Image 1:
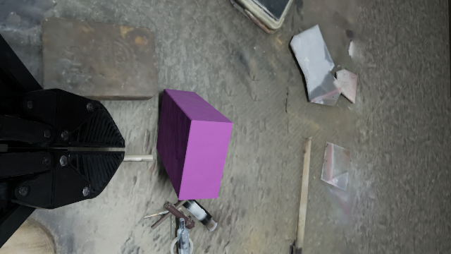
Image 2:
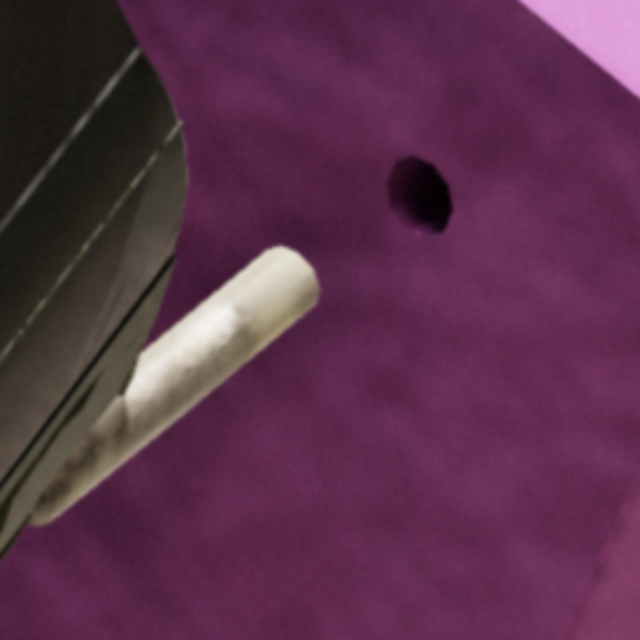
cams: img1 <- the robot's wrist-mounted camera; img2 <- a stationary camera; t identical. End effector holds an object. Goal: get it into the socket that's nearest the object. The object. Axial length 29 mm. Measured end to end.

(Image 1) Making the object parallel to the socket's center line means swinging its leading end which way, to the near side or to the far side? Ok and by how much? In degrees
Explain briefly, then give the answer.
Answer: If it were straight, the object would be seen about 79° from end-on
It's seen about 90° from end-on
Its tail end leans 90 - 79 = 11° to the far side, so its leading end points to the near side
Final answer: 11° to the far side

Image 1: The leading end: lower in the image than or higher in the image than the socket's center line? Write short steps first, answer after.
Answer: Leading end at [152, 158], socket at [176, 154]
Gap along the axis ≈ 16.6 mm
Pushed straight in, it lands at [176, 158]
Its miss has a component of 3.4 px toward the bottom of the picture
Scale that way ≈ 1.43 px/mm
Offset = 3.4 / 1.43 = 2.4 mm
Final answer: lower

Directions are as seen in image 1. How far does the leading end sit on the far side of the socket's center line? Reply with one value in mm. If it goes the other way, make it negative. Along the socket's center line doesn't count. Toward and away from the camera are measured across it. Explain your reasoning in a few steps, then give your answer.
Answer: Image 1: leading end at [152, 158], socket at [176, 154]
Image 2: leading end at [291, 277], socket at [419, 196]
Let g be the gap along the axis, d the offset away from image 1's camera, and s the offset downward in image 1
s ≈ 2.4 mm
In image 1 it looks 16.0 mm out along the axis: 0.96 g + 0.27 d = 16.0
In image 2 it looks 1.2 mm across the axis (down is positive): 0.84 d + 0.54 s = 1.2
Solving: g = 16.7 mm, d = -0.1 mm
Final answer: -0.1

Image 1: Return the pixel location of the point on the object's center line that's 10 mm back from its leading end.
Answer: [137, 158]

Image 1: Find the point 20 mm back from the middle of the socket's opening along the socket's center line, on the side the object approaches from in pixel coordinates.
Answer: [147, 154]

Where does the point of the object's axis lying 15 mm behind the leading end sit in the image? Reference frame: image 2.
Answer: [154, 388]

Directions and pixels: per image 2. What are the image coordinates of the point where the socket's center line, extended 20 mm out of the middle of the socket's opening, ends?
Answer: [232, 286]

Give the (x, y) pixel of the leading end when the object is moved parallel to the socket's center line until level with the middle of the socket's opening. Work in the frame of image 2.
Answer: [446, 203]

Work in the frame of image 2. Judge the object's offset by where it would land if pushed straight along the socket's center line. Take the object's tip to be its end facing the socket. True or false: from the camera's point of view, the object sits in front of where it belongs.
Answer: True
